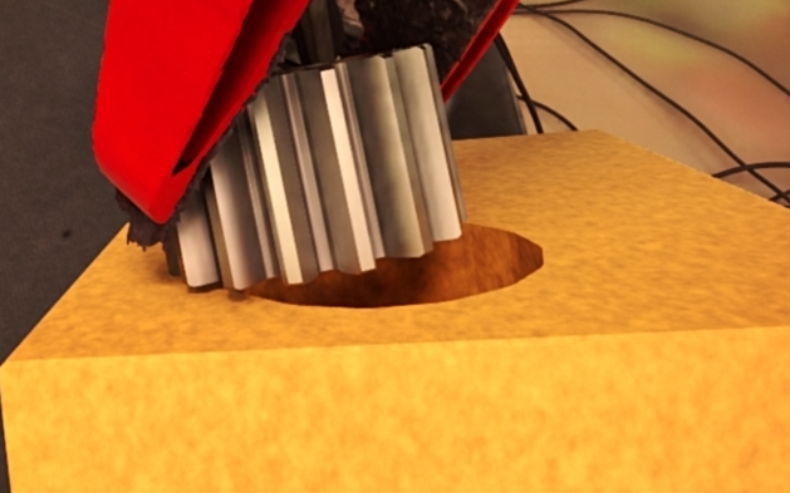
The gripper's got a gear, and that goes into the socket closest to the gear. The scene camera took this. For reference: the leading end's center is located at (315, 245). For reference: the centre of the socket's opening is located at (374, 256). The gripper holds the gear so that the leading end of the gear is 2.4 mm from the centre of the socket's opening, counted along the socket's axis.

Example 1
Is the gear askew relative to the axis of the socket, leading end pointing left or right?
right

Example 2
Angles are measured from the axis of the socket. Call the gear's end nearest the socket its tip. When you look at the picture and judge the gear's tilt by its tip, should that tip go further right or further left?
The tip should go further left.

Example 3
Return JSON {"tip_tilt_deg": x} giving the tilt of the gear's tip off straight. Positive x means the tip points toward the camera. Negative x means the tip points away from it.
{"tip_tilt_deg": 2.1}

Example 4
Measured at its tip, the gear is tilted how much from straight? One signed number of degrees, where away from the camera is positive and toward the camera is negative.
-2.1°

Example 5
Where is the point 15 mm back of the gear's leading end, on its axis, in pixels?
(294, 142)

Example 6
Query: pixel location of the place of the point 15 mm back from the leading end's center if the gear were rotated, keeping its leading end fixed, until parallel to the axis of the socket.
(304, 141)

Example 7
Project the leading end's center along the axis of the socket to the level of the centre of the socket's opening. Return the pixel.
(317, 261)

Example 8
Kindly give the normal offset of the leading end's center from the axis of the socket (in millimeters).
8.2
